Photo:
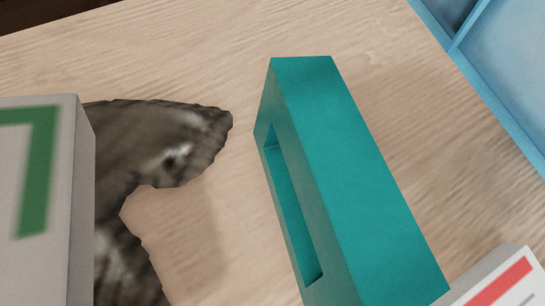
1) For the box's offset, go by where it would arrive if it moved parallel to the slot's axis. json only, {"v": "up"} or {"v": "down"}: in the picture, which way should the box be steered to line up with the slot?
{"v": "down"}
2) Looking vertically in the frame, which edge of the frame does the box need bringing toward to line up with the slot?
The bottom edge
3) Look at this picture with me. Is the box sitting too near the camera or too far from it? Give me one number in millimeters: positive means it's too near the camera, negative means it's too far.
+18.5 mm
